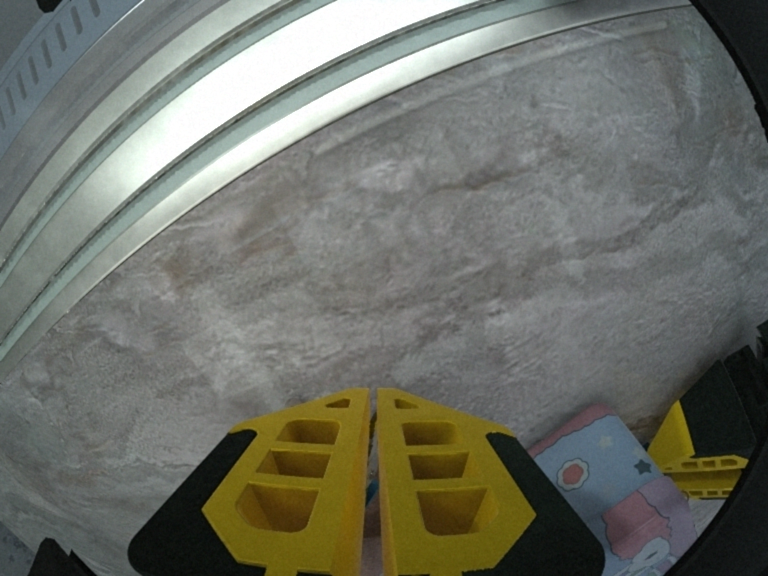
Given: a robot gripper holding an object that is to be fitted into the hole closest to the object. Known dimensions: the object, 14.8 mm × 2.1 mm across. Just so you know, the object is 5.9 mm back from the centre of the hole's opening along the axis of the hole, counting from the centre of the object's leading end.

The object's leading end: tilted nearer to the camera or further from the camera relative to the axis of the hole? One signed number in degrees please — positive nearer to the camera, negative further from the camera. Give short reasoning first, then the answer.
If it were straight, the object would be seen about 39° from end-on
It's seen about 38° from end-on
Its tail end leans 39 - 38 = 1° nearer to the camera, so its leading end points further from the camera
Answer: -1

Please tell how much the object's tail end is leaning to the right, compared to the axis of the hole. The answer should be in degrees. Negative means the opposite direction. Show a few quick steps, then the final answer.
Leading end at (366, 483)
30 mm back along its center line: (376, 417)
If it were straight, that would be at (377, 416)
The difference has a component of 1.4 px to the left
At about 3.63 px/mm, that's 1.4 / 3.63 = 0.4 mm
Its tail end leans asin(0.4 / 30) = 1° that way, so its leading end points to the right
Answer: -1

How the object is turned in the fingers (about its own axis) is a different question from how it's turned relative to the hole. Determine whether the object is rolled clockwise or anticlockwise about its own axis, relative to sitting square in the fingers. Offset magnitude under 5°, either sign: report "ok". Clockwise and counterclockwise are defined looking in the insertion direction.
Clockwise

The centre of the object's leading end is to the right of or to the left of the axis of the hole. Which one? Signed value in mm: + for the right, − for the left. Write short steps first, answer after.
Leading end at (366, 483), hole at (363, 500)
Gap along the axis ≈ 5.9 mm
Pushed straight in, it lands at (365, 493)
Its miss has a component of 0.6 px to the right
Scale that way ≈ 3.01 px/mm
Offset = 0.6 / 3.01 = 0.2 mm
Answer: 0.2

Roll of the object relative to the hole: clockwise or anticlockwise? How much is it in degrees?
0°

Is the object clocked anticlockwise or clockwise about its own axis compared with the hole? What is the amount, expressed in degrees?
0°

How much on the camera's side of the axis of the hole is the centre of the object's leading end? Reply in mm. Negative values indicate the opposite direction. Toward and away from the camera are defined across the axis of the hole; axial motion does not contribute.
-3.0

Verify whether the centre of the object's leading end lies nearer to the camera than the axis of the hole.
No

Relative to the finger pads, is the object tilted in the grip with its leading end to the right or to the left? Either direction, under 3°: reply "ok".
Left
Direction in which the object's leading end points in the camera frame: [-0.11, 0.92, 0.37]
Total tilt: 2°
